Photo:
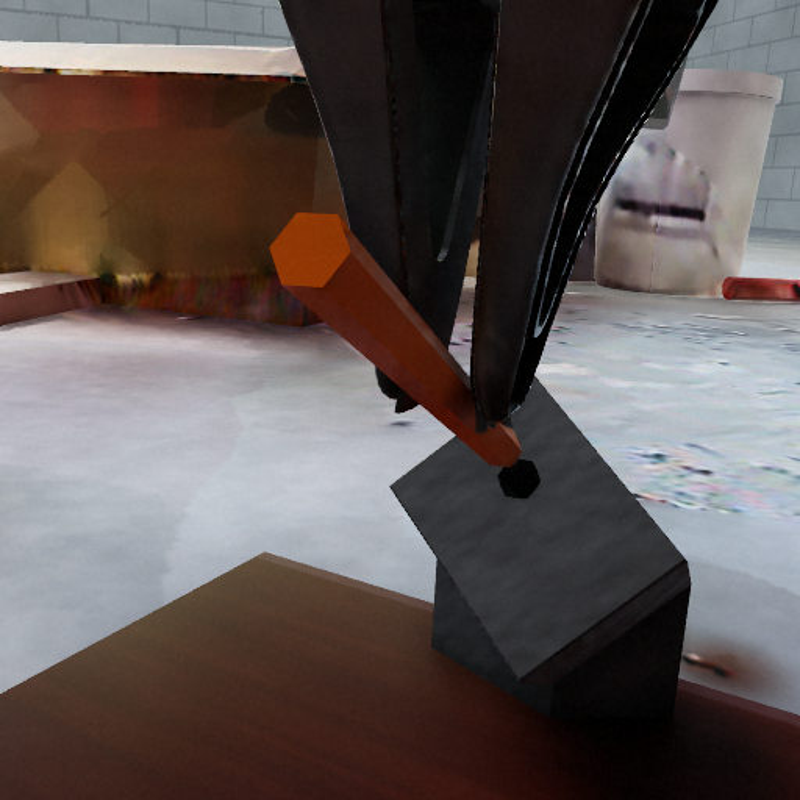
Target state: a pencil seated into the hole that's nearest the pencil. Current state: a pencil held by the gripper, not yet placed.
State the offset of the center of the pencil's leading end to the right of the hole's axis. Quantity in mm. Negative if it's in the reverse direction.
2.6

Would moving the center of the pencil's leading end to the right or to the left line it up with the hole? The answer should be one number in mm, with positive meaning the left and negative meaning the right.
2.6

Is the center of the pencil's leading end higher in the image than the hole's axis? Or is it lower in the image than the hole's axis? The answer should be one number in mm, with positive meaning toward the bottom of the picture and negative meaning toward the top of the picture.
0.5

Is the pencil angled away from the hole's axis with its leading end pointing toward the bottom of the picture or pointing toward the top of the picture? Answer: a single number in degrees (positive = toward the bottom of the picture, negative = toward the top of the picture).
-5

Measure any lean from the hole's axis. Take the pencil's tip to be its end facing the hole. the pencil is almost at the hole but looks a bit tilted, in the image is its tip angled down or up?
its tip is angled up.

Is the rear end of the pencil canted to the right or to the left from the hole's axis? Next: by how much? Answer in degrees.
Right, 2°

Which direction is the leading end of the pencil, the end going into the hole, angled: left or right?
left

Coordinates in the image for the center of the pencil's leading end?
[516, 463]

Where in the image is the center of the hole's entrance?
[518, 478]

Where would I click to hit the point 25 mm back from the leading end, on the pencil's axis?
[494, 441]

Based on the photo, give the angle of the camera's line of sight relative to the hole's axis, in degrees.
17°

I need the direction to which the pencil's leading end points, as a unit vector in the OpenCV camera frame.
[0.29, 0.24, 0.93]

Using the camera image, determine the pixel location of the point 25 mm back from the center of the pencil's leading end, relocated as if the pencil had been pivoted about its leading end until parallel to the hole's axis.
[488, 431]

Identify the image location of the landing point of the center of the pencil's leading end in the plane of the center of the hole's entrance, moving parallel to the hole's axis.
[530, 479]
